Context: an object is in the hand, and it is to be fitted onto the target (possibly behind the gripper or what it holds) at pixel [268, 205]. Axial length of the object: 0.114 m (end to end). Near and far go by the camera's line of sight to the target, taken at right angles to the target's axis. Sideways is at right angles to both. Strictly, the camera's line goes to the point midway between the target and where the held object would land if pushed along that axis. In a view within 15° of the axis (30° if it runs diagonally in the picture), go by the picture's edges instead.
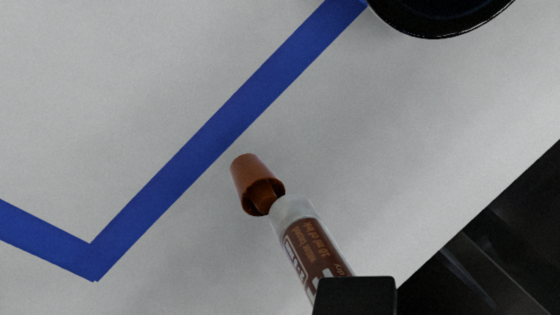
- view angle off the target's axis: 42 deg
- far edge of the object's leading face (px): [299, 227]
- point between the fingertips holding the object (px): [363, 308]
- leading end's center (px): [290, 212]

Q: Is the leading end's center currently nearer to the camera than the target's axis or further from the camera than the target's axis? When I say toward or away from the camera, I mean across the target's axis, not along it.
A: further

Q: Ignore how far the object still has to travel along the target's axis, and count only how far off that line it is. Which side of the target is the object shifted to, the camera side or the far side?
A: The far side, 6 mm.
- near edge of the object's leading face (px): [280, 196]
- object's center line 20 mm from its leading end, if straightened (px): [311, 244]
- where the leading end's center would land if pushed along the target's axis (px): [287, 207]
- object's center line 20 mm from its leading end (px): [307, 242]

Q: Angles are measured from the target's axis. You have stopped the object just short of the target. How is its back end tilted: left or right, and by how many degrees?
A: Left, 2°

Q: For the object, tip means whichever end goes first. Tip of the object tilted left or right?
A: Right

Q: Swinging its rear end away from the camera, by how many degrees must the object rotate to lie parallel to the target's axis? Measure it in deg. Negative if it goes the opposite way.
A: +6

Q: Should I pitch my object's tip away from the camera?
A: No.
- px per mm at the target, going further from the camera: 1.9
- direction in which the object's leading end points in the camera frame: [-0.29, -0.45, 0.85]
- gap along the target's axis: 3 mm
